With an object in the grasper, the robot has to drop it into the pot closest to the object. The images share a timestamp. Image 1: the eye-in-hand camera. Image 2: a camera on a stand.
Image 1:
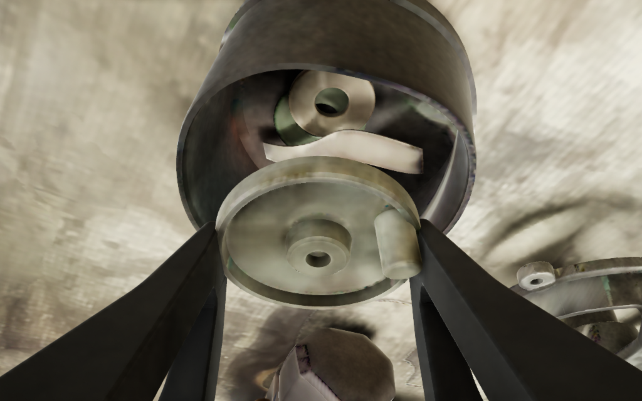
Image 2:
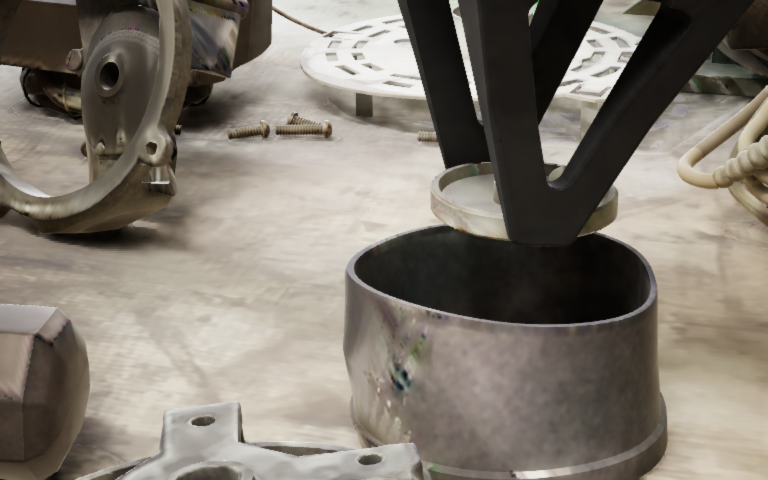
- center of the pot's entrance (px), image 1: (319, 198)
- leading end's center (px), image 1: (317, 231)
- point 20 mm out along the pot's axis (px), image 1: (319, 261)
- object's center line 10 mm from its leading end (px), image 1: (317, 267)
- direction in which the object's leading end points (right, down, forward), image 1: [0.01, -0.70, 0.72]
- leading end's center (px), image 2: (521, 211)
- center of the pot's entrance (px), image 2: (505, 268)
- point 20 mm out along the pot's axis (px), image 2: (511, 187)
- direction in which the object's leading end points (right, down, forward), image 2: [-0.01, 0.94, 0.33]
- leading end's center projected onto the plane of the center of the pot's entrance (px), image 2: (517, 267)
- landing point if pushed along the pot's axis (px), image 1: (317, 189)
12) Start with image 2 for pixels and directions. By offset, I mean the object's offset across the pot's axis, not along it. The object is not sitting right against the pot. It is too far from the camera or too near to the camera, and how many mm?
Too far from the camera, by 1 mm.
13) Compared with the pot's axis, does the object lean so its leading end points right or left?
right
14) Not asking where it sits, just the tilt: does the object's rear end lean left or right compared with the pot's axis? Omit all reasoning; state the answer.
left
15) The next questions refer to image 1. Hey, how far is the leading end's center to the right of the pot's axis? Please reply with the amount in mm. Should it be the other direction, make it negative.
0
